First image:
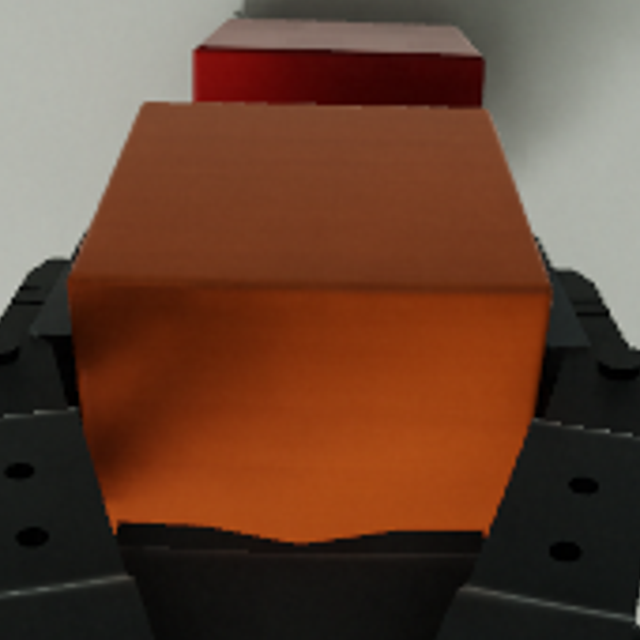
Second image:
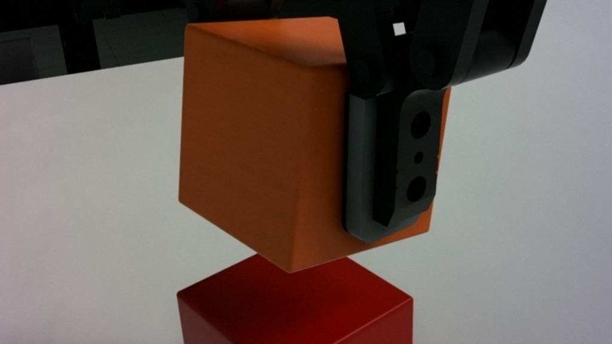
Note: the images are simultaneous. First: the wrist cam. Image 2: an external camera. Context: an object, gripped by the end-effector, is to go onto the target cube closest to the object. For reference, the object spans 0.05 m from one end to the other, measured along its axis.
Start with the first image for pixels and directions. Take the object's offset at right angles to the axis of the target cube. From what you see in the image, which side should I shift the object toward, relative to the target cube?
The right
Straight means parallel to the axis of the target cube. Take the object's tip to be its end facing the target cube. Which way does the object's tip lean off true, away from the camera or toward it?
Toward
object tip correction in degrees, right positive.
2
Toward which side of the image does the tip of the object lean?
Left
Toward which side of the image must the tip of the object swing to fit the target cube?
Right
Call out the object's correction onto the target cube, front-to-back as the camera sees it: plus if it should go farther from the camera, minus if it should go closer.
-3.1 mm
